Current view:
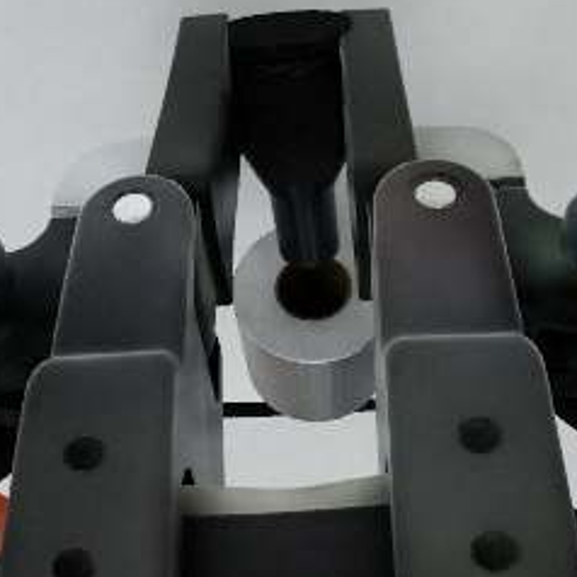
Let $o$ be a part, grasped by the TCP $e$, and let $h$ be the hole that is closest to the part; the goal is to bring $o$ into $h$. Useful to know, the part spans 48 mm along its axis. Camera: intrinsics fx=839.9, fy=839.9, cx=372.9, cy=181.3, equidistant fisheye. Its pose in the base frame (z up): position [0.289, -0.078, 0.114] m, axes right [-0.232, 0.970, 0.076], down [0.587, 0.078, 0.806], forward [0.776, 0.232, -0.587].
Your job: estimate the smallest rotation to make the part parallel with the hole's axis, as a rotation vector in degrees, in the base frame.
[-1, 7, -3]
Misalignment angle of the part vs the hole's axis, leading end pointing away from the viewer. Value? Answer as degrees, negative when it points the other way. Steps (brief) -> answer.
If it were straight, the part would be seen about 32° from end-on
It's seen about 39° from end-on
Its tail end leans 39 - 32 = 7° away from the viewer, so its leading end points toward the viewer
Answer: -7
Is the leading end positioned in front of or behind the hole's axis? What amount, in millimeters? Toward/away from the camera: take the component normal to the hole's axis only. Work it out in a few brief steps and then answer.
Leading end at (309, 246), hole at (313, 287)
Gap along the axis ≈ 10.2 mm
Pushed straight in, it lands at (310, 275)
Its miss has a component of 12.0 px away from the viewer
Scale that way ≈ 4.71 px/mm
Offset = 12.0 / 4.71 = 2.5 mm
Answer: behind, 2.5 mm
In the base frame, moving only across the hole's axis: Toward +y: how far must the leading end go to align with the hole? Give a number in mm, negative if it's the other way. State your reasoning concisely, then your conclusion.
Move to the right ≈ 0.4 mm, along [-0.19, 0.98, 0.00]
Move away from the viewer ≈ -2.5 mm, along [0.00, 0.00, -1.00]
y: 0.4 × 0.98 + -2.5 × 0.0 = 0.4 mm
Answer: +0.4
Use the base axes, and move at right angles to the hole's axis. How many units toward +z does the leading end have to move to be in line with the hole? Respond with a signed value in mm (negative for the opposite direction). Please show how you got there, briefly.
Move to the right ≈ 0.4 mm, along [-0.19, 0.98, 0.00]
Move away from the viewer ≈ -2.5 mm, along [0.00, 0.00, -1.00]
z: 0.4 × 0.0 + -2.5 × -1.0 = 2.5 mm
Answer: +2.5
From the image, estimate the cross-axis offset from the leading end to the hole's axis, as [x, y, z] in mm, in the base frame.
[-0.1, 0.4, 2.5]
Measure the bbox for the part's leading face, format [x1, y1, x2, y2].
[278, 222, 339, 270]
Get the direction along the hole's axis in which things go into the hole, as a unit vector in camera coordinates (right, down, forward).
[-0.04, 0.59, 0.81]
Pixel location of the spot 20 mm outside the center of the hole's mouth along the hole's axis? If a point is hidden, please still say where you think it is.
(310, 227)
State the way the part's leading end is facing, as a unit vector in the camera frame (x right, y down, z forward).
[0.02, 0.68, 0.73]
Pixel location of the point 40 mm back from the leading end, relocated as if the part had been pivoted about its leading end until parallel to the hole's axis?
(303, 91)
